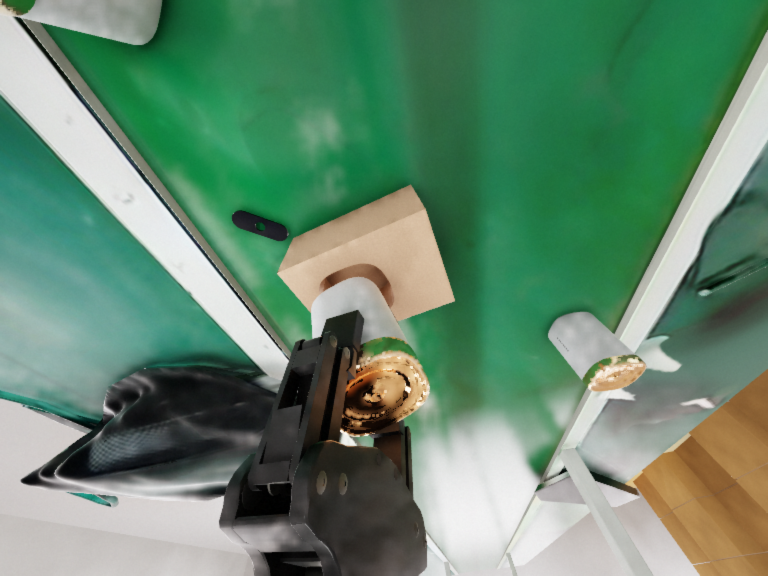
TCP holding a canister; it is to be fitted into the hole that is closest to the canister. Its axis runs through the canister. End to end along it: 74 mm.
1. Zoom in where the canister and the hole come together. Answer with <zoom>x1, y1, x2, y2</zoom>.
<zoom>230, 170, 510, 450</zoom>
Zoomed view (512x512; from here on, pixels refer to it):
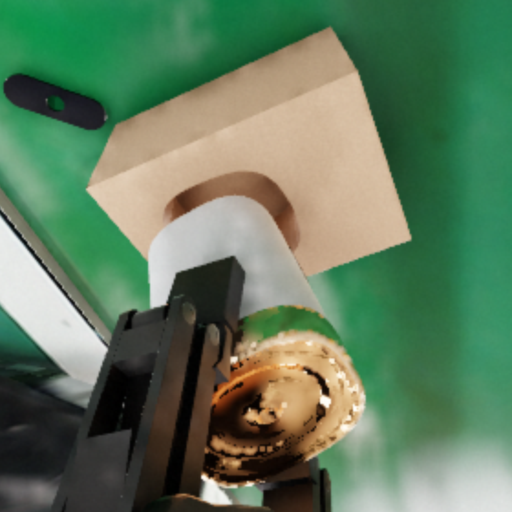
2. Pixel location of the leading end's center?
[221, 256]
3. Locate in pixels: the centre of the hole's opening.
[233, 229]
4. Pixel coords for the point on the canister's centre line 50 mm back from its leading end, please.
[249, 349]
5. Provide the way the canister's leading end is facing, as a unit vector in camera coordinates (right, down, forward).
[-0.27, -0.47, 0.84]
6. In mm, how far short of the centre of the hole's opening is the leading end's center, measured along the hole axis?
15.0 mm
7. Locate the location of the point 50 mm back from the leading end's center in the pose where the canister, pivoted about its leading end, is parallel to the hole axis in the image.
[217, 369]
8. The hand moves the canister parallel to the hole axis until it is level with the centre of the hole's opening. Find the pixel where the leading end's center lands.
[222, 231]
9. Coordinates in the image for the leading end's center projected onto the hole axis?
[233, 253]
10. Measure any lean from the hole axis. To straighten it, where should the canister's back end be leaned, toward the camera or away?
It should be leaned away from the camera.
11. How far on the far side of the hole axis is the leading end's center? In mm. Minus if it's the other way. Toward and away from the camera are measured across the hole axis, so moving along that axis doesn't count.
1.3
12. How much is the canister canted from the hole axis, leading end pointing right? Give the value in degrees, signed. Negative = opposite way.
-11
